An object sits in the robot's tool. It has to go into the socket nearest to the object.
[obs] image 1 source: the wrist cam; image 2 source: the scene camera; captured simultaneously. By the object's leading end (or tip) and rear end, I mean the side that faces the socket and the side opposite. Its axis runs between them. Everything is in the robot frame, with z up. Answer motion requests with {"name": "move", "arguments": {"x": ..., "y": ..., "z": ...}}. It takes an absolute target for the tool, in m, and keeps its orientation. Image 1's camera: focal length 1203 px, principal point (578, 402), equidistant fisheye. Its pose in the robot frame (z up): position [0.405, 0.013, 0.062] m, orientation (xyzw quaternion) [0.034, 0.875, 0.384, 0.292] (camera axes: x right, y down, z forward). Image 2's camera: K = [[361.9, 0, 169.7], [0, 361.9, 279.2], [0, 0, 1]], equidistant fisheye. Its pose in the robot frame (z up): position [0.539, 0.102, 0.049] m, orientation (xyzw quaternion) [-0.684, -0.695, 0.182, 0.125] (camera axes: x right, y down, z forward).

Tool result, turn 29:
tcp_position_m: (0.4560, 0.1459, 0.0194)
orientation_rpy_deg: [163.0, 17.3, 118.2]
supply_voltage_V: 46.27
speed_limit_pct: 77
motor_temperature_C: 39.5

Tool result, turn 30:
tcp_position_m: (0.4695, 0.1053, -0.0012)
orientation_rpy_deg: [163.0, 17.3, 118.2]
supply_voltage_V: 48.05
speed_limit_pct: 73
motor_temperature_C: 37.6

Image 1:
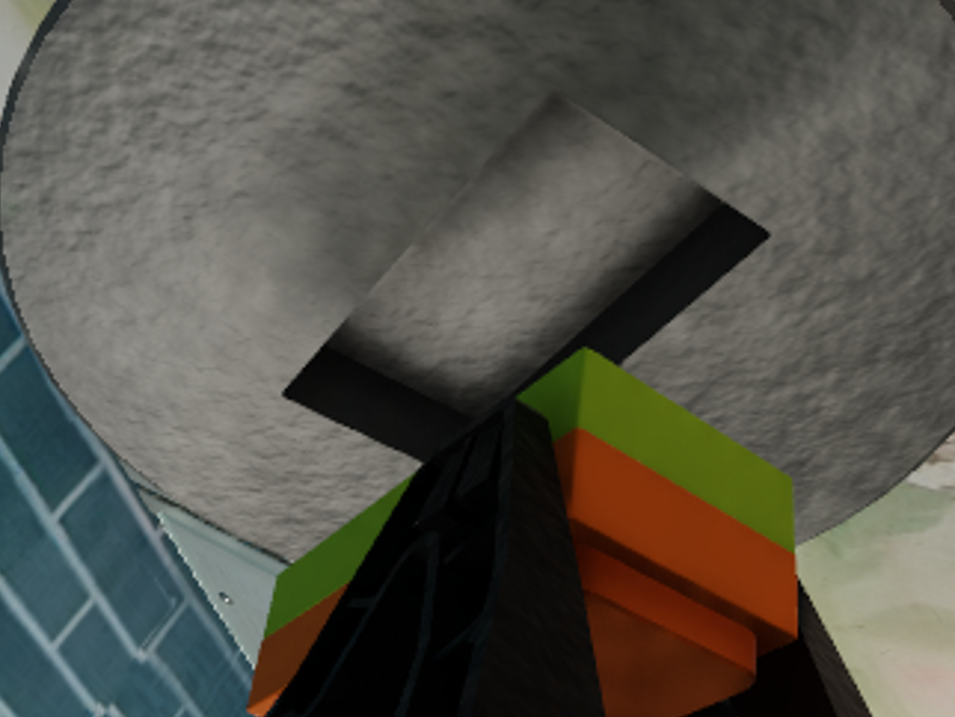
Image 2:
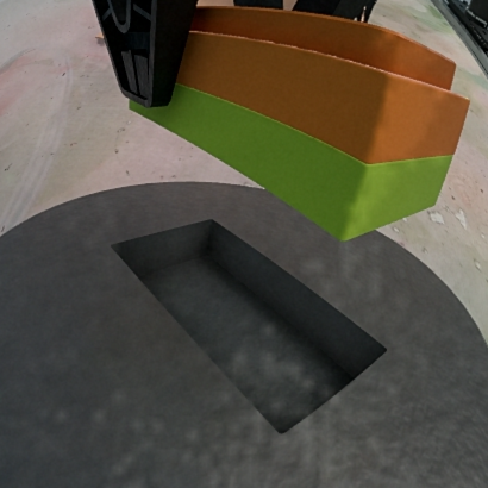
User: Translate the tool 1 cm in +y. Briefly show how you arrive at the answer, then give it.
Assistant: Now at (0.4695, 0.1053, -0.0012)
Move by (0.0000, 0.0100, 0.0000)
x: 0.4695 + 0.0000 = 0.4695
y: 0.1053 + 0.0100 = 0.1153
z: -0.0012 + 0.0000 = -0.0012
Answer: {"name": "move", "arguments": {"x": 0.4695, "y": 0.1153, "z": -0.0012}}
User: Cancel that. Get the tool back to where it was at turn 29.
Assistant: {"name": "move", "arguments": {"x": 0.4560, "y": 0.1459, "z": 0.0194}}
